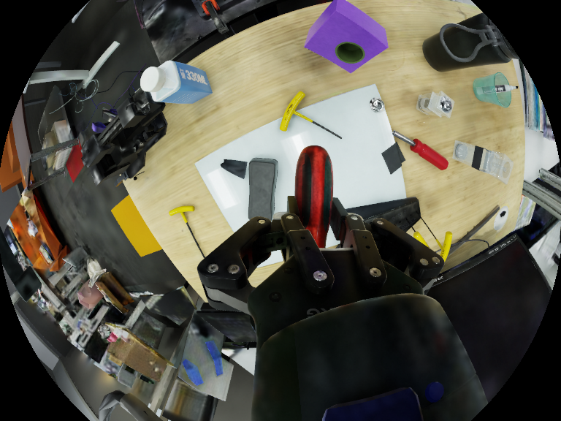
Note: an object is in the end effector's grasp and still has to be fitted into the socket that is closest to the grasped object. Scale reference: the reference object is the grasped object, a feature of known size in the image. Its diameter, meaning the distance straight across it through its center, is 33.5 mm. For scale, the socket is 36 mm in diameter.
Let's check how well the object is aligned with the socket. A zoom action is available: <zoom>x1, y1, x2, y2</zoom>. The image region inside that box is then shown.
<zoom>190, 0, 500, 310</zoom>
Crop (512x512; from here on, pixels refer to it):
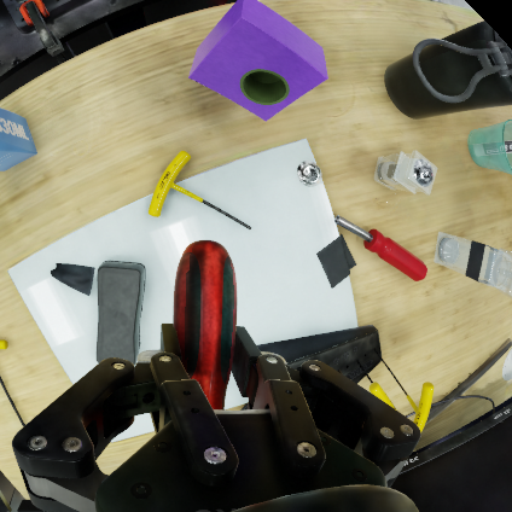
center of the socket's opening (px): (264, 87)
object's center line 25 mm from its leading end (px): (205, 286)
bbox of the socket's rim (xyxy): [243, 71, 286, 102]
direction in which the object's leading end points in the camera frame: [0.05, -0.99, 0.09]
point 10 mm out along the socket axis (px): (263, 94)
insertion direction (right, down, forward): [0.22, -0.97, 0.05]
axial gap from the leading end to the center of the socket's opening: 165.8 mm
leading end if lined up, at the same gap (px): (245, 263)
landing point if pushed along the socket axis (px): (236, 66)
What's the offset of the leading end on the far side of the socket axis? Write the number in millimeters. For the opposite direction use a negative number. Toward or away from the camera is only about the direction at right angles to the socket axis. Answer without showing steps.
-18.3
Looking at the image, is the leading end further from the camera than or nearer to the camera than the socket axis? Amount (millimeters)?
18.3 mm nearer
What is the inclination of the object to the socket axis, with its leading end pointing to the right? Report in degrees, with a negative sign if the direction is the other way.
-10
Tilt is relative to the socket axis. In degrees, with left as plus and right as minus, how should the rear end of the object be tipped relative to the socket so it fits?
+10°
